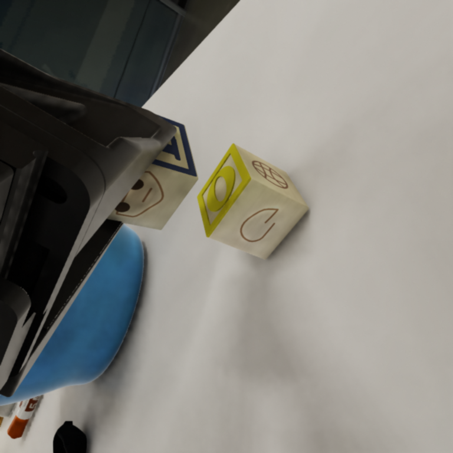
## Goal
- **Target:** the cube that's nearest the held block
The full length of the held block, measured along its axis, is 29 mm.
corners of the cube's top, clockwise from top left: [232, 142], [249, 177], [206, 238], [196, 196]
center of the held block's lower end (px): [173, 177]
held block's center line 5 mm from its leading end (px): [161, 174]
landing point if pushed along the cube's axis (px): [215, 196]
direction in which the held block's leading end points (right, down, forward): [0.81, 0.18, 0.55]
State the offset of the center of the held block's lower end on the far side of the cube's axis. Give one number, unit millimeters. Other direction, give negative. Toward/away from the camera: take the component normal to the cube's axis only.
0.3
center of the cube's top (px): [220, 188]
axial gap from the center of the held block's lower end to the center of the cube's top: 18.9 mm
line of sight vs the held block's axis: 66 deg
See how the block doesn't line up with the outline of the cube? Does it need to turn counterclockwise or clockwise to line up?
counterclockwise
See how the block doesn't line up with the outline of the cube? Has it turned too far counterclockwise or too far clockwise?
clockwise
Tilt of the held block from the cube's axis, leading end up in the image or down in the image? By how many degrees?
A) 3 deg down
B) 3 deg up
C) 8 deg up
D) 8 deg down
C
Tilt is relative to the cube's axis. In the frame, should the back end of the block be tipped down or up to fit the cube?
up
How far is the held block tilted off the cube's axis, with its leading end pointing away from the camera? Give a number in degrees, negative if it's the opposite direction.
7
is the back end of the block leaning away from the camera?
no
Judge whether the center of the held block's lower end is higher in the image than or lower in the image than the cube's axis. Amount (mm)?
lower, 3.8 mm
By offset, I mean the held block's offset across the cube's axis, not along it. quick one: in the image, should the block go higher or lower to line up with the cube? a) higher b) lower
a
